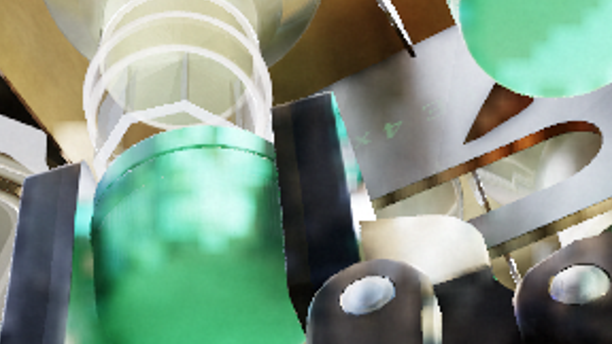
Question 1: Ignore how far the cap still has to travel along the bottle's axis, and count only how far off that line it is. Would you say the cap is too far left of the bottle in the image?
No
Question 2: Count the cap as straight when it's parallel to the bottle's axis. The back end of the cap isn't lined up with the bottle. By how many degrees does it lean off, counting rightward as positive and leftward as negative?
+5°
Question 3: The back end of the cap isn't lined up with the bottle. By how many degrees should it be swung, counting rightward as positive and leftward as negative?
-5°
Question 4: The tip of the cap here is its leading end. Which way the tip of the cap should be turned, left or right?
It should be turned to the right.
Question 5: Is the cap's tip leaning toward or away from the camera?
It's leaning toward the camera.
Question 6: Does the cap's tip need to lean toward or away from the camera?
It needs to lean away from the camera.
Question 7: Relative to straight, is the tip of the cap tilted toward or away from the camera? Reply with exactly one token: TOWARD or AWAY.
TOWARD
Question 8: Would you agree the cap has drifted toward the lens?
Yes
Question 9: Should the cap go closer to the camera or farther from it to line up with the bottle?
Farther
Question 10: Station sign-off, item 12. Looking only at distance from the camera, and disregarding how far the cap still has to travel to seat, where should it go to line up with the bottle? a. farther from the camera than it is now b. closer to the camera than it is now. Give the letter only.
a
